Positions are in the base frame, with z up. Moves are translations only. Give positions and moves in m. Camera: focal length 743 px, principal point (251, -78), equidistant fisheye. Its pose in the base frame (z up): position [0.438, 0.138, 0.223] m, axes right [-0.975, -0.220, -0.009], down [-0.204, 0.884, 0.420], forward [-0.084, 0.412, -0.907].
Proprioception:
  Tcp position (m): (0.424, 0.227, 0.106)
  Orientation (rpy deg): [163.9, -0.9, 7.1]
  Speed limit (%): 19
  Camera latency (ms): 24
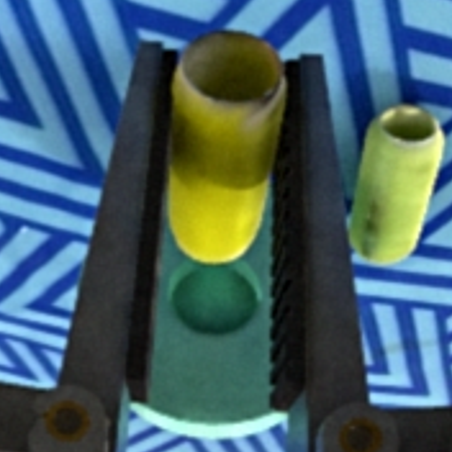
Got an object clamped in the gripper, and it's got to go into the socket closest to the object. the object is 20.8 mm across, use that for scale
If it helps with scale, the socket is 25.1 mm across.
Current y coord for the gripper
0.227
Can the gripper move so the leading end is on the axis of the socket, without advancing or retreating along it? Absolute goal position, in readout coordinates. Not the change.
(0.424, 0.228, 0.109)
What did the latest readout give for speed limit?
19%
